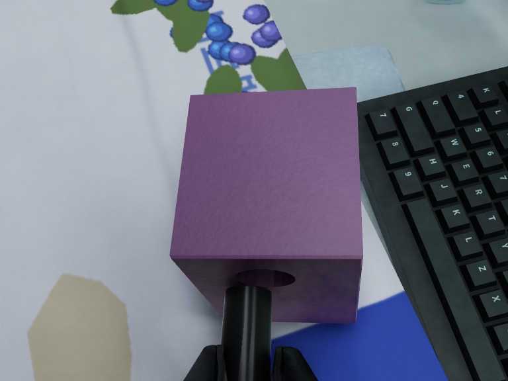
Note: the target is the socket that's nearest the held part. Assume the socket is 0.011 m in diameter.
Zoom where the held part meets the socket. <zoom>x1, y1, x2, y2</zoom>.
<zoom>170, 211, 340, 381</zoom>
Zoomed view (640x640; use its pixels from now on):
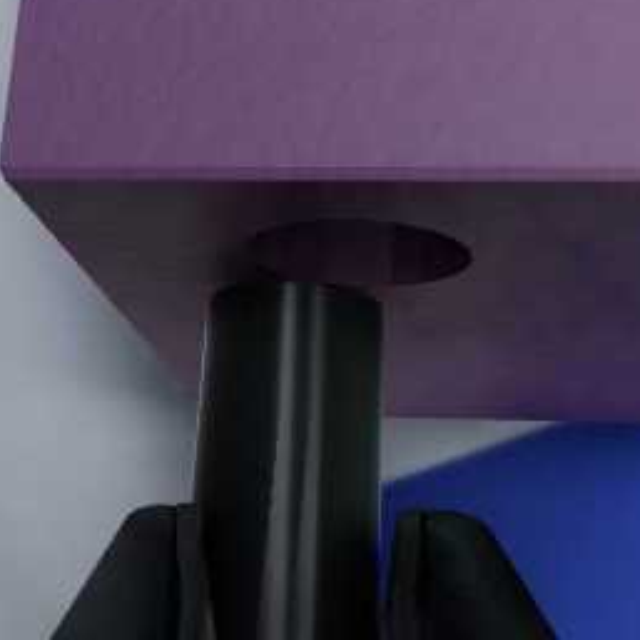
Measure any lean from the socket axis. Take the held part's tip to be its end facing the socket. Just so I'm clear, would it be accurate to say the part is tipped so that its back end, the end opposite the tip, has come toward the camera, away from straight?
No
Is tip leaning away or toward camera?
toward
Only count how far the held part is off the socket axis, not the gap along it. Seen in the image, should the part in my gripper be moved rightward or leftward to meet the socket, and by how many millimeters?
Rightward, 3.0 mm
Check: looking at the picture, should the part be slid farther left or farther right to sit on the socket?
Farther right
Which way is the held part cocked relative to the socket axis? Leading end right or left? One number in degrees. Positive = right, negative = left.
0
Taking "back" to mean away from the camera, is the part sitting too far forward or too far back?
too far back
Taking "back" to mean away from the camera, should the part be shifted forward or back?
forward
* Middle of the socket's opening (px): (358, 254)
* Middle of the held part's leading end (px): (295, 304)
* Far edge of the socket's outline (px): (355, 286)
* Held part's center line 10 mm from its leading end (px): (285, 506)
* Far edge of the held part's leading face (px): (296, 324)
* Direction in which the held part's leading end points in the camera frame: [0.05, -0.91, 0.41]
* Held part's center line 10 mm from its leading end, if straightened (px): (284, 505)
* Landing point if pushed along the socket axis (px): (297, 283)
